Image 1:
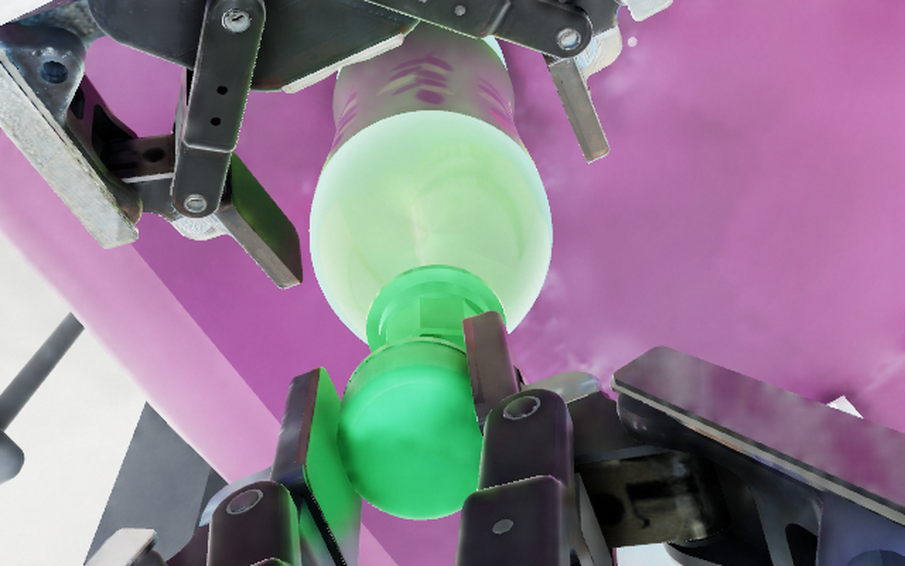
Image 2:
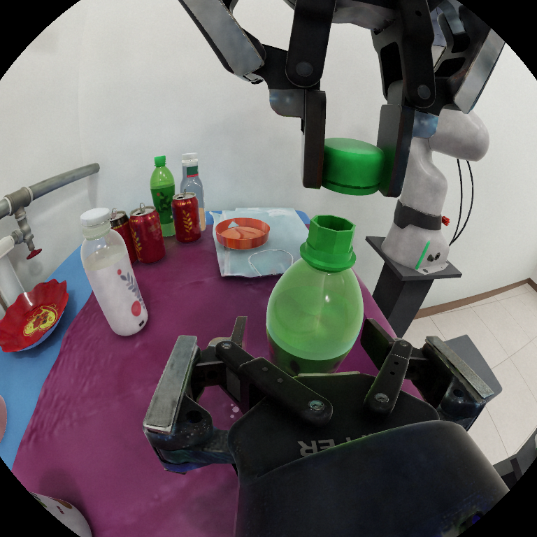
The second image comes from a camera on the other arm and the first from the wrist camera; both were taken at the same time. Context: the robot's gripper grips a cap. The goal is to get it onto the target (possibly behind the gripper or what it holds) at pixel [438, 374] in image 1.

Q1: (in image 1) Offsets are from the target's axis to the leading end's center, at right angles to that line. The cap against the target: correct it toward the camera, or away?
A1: away
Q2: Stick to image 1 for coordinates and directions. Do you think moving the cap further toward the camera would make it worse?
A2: Yes
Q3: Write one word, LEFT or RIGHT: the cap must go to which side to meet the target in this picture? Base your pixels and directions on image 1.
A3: RIGHT
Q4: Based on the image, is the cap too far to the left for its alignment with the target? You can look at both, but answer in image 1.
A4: Yes
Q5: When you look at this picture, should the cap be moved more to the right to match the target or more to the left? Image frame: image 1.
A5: right
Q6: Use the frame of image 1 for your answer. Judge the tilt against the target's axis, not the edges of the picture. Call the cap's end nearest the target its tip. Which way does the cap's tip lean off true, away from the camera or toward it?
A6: Away
